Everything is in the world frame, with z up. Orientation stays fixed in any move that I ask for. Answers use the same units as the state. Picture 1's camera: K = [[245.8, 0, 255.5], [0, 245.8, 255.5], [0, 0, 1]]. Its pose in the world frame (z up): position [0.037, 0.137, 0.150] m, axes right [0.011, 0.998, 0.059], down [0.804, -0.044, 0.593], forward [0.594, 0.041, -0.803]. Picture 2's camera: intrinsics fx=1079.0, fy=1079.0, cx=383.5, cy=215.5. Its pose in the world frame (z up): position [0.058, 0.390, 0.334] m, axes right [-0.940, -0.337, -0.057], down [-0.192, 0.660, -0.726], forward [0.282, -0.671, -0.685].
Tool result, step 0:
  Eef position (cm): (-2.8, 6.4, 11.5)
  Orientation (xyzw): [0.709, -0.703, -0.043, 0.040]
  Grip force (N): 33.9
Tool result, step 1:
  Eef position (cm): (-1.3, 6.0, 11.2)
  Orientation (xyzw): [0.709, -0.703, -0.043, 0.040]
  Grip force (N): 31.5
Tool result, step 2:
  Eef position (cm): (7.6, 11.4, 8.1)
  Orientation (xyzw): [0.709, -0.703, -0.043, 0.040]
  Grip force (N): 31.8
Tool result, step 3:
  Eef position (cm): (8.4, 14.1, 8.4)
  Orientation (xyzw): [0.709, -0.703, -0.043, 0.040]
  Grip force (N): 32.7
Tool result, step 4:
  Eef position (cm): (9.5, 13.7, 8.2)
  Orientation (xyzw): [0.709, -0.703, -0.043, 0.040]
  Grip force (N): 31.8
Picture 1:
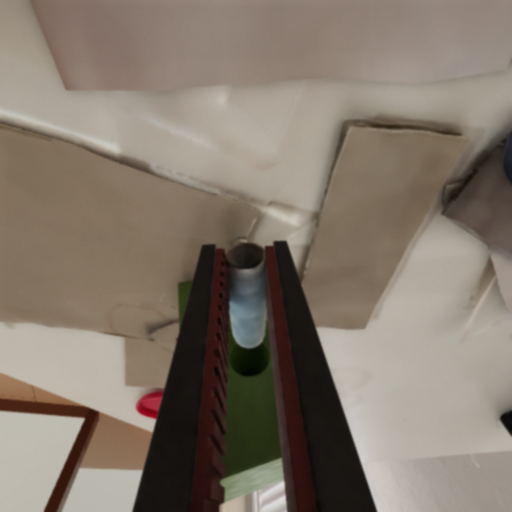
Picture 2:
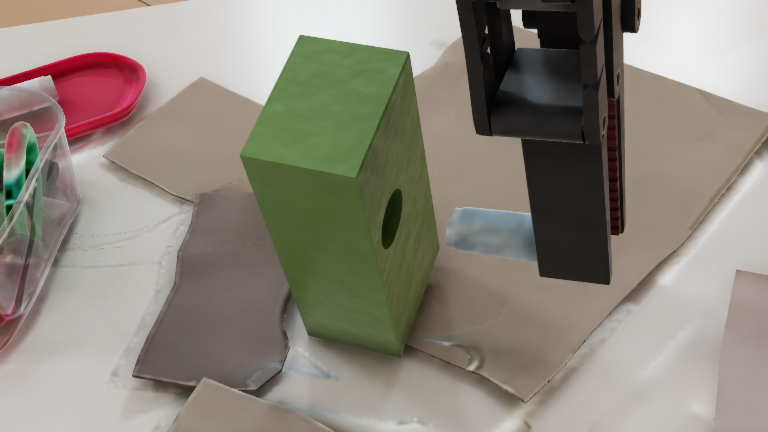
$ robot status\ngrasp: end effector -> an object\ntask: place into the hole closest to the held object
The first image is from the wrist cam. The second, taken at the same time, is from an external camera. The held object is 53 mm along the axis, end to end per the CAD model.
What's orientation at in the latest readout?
[0.709, -0.703, -0.043, 0.040]

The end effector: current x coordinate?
9.5

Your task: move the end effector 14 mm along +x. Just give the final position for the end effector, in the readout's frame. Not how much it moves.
(10.9, 13.7, 8.2)

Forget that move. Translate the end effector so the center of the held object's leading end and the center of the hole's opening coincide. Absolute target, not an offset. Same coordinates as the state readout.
(11.7, 13.7, 8.0)
